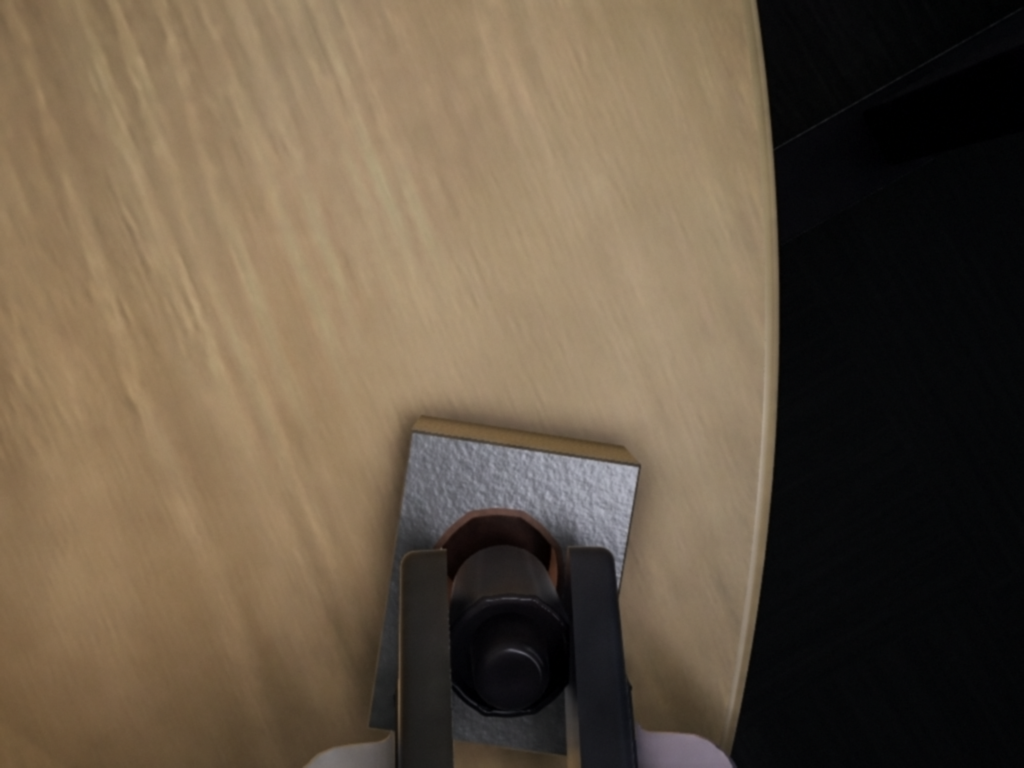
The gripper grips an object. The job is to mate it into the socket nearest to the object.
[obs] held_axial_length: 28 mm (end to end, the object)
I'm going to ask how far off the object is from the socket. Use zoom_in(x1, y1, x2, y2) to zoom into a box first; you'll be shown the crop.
zoom_in(360, 468, 660, 768)
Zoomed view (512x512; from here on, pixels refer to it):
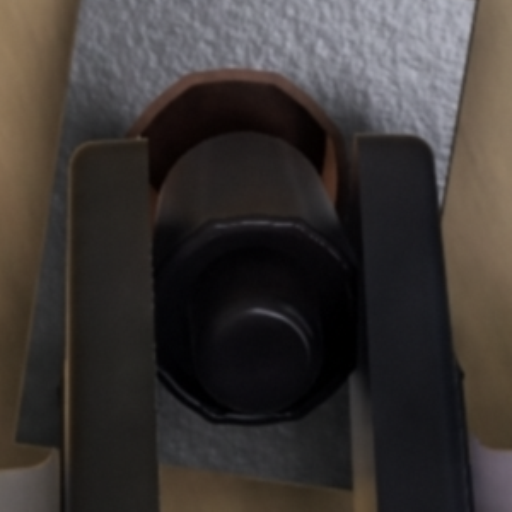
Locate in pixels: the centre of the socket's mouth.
(233, 181)
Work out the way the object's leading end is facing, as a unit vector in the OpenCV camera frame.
[-0.06, -0.19, 0.98]
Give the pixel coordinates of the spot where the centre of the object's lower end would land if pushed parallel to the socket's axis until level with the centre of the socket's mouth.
(241, 186)
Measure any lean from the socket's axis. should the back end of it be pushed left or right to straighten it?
left
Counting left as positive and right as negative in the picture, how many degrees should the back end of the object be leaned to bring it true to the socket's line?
2°
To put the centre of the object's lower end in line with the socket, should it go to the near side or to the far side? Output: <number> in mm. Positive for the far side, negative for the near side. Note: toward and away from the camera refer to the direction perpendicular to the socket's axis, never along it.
0
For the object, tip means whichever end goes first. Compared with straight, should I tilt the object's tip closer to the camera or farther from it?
Farther from the camera.
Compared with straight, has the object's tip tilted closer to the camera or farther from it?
Closer to the camera.
